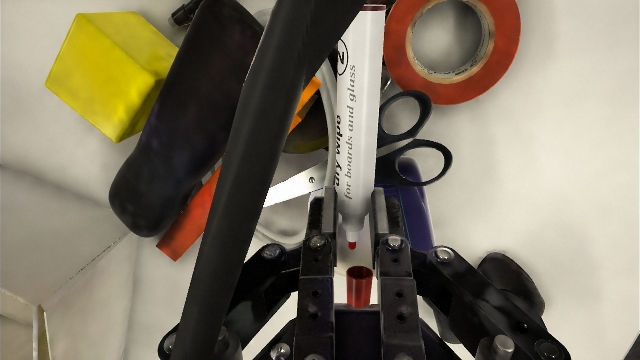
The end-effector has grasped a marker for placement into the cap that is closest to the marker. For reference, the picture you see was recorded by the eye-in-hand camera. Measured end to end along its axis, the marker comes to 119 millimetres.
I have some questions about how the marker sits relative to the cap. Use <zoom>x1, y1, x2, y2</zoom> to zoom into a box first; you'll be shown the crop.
<zoom>280, 180, 420, 320</zoom>
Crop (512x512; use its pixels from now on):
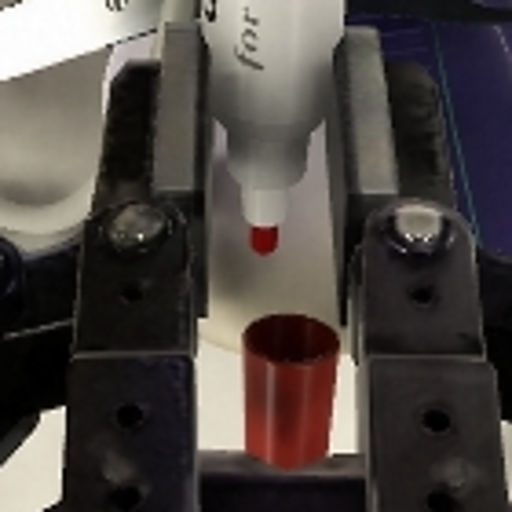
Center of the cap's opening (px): [291, 337]
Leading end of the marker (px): [263, 251]
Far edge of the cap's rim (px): [291, 316]
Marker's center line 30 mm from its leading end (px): [270, 70]
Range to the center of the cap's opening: 22.6 cm
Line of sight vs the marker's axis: 54.6 degrees
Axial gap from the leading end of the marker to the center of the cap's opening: 16.5 mm
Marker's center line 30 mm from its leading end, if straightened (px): [270, 59]
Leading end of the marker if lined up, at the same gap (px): [295, 240]
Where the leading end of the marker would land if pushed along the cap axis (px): [259, 349]
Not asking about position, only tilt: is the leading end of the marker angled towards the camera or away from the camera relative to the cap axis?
Away
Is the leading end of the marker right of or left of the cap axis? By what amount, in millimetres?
Left, 4.7 mm
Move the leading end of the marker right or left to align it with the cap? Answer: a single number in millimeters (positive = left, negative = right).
-4.7
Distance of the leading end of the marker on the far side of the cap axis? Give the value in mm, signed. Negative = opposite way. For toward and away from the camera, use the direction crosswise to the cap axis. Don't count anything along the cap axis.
-3.9
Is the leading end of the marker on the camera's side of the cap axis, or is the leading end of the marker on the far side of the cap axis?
Camera's side
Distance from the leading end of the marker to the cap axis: 6.1 mm
